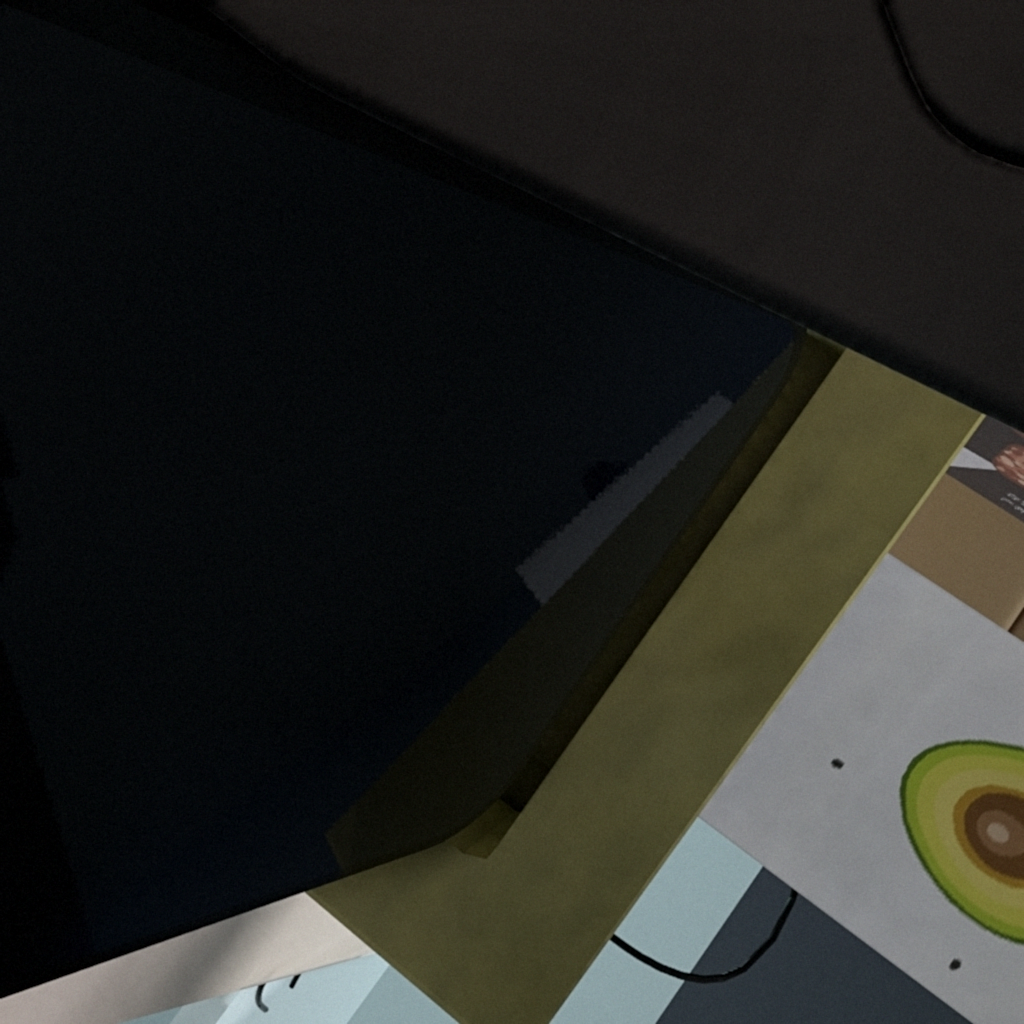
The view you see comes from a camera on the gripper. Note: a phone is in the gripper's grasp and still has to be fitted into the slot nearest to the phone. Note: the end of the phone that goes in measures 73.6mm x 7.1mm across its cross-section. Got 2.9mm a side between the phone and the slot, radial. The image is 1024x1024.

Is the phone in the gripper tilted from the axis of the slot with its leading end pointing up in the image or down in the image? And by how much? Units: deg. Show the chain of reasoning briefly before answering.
Leading end at (625, 578)
50 mm back along its center line: (307, 598)
If it were straight, that would be at (524, 574)
The difference has a component of 23.9 px down in the image
At about 13.71 px/mm, that's 23.9 / 13.71 = 1.7 mm
Its back end leans asin(1.7 / 50) = 2° that way, so its leading end points up in the image
Final answer: up, 2°

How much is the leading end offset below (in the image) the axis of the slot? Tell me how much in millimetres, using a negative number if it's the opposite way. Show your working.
Leading end at (625, 578), slot at (624, 569)
Gap along the axis ≈ 9.4 mm
Pushed straight in, it lands at (636, 578)
Its miss has a component of 9.6 px down in the image
Scale that way ≈ 8.39 px/mm
Offset = 9.6 / 8.39 = 1.1 mm
Final answer: 1.1

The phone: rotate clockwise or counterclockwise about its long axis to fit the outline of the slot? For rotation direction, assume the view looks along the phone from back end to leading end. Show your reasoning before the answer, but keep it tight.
Across its leading end, its midline runs from (487, 781) to (786, 340)
Matched to the slot, that would run from (496, 791) to (774, 332)
So it's rolled about 3° clockwise
Final answer: counterclockwise
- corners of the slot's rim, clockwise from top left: (771, 261), (867, 319), (481, 868), (398, 802)
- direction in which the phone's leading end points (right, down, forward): [0.56, 0.02, 0.83]
